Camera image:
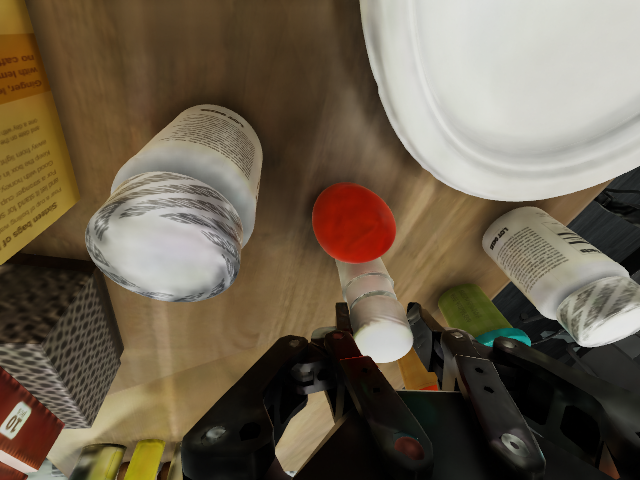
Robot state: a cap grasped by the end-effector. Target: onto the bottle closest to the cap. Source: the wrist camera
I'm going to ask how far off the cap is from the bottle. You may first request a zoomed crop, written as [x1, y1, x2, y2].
[330, 250, 430, 350]
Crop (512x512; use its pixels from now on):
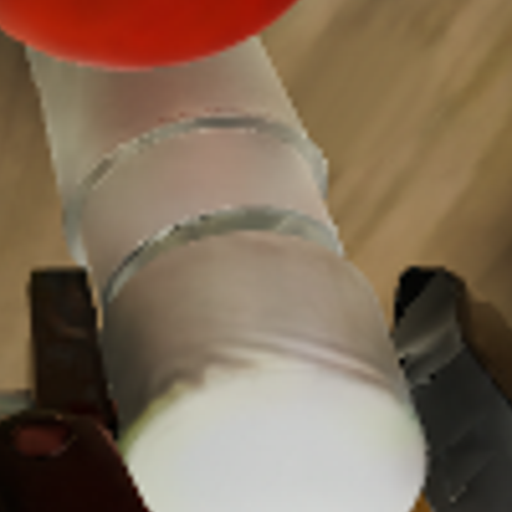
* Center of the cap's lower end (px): [238, 341]
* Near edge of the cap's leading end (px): [206, 235]
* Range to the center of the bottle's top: 17.0 cm
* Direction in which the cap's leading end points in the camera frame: [0.01, -0.49, 0.87]
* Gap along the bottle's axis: 5.9 mm
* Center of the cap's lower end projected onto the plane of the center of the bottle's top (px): [225, 298]
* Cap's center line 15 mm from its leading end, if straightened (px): [277, 459]
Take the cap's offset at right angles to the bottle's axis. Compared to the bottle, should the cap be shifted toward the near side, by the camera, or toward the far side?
Toward the near side, 1.6 mm.
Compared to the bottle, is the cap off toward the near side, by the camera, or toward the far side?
Toward the far side, 1.6 mm.
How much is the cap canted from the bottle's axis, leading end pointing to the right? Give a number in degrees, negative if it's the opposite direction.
3.4
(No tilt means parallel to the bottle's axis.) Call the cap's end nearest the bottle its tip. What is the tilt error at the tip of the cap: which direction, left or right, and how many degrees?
Right, 3.4°
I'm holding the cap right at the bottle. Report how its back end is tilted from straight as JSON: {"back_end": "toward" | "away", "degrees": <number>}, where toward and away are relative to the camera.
{"back_end": "toward", "degrees": 11.1}
